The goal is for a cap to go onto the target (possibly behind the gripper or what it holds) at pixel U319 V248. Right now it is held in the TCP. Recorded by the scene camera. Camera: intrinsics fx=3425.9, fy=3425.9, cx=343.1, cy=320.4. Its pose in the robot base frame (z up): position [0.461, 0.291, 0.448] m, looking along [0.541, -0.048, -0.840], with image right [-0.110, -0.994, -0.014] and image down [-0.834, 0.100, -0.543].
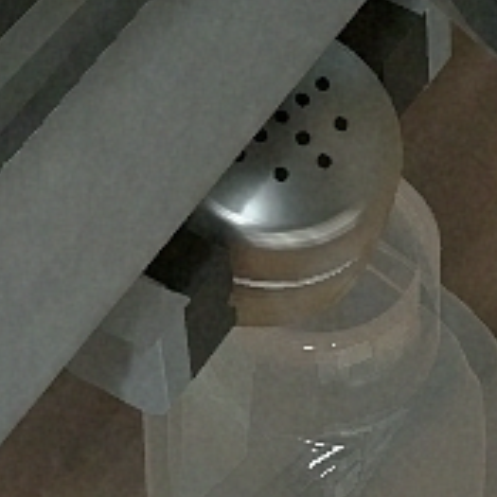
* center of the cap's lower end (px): [246, 202]
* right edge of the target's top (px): [440, 242]
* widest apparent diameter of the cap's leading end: 273 px
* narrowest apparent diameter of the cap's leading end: 239 px
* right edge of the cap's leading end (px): [379, 208]
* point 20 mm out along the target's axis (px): [316, 155]
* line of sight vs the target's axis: 34 deg
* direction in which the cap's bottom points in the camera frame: [-0.20, 0.40, 0.89]
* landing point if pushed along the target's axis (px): [251, 286]
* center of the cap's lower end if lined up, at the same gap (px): [316, 164]
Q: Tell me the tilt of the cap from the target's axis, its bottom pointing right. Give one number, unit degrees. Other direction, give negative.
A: -12
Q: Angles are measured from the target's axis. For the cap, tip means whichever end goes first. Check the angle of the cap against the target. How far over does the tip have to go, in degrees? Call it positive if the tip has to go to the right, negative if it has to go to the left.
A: +12°
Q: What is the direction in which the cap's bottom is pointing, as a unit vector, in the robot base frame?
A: [0.17, 0.20, -0.97]
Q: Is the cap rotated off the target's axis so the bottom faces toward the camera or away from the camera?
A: away
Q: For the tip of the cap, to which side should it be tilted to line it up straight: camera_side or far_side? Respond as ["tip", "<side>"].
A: ["tip", "camera_side"]
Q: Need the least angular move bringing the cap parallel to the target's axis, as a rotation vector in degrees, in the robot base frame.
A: [-12, 10, 0]
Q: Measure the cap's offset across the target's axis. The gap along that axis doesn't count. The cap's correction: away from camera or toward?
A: Away from the camera.
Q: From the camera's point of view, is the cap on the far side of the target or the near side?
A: The near side
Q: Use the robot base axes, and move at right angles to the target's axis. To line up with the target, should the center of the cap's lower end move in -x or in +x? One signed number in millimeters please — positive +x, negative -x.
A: +4.6
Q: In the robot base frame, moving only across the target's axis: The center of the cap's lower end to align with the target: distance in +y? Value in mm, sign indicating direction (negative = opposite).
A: -8.9
